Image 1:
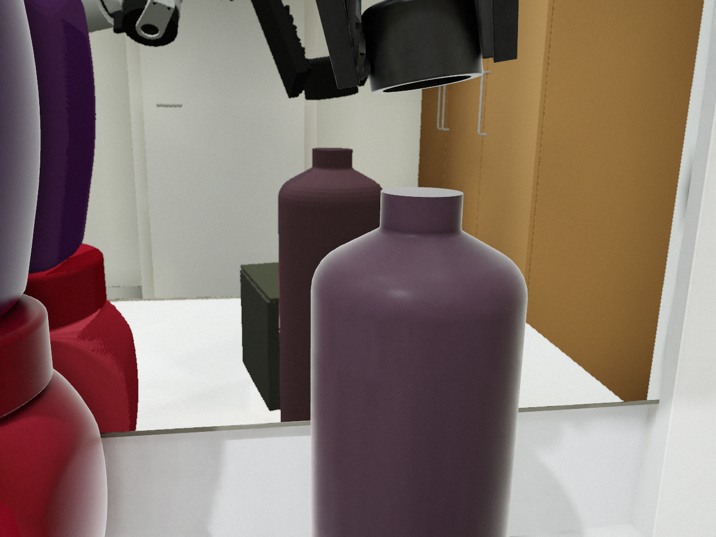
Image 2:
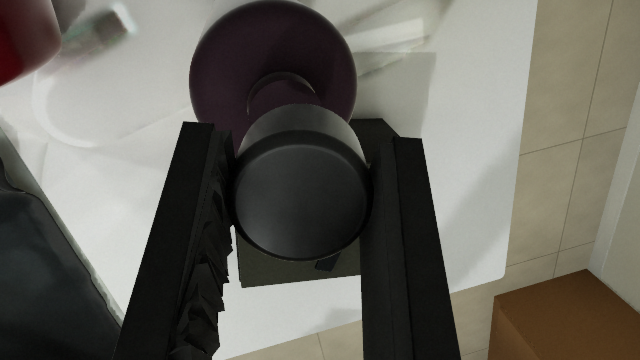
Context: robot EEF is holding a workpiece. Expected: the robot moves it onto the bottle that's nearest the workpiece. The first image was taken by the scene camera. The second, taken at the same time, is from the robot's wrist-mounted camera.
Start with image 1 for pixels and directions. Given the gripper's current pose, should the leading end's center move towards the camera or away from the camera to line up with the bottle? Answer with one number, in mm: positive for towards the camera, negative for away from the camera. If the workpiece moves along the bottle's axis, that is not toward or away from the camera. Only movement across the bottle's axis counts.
-1.6

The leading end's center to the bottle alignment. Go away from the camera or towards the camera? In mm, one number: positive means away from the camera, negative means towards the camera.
1.6

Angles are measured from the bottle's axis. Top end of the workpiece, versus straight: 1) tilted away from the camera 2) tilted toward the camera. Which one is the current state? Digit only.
1

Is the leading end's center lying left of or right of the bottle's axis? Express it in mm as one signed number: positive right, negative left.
0.0

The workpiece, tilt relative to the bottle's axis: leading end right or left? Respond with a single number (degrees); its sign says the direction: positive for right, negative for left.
10.1
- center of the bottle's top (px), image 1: (421, 191)
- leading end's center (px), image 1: (426, 84)
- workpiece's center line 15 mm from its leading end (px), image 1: (419, 32)
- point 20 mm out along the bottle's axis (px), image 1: (424, 127)
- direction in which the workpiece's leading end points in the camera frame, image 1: [0.15, 0.97, 0.18]
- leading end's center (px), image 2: (301, 163)
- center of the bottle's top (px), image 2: (286, 117)
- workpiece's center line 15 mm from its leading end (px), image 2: (300, 188)
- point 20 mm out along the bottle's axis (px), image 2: (294, 139)
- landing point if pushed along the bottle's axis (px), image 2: (286, 121)
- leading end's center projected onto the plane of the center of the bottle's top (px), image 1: (422, 192)

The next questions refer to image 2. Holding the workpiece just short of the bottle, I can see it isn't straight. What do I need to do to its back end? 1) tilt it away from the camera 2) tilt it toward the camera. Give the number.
1

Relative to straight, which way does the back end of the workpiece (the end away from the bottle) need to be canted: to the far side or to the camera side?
Far side

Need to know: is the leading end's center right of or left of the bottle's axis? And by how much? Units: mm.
0.6 mm left

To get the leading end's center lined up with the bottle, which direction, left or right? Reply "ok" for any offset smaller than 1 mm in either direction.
ok
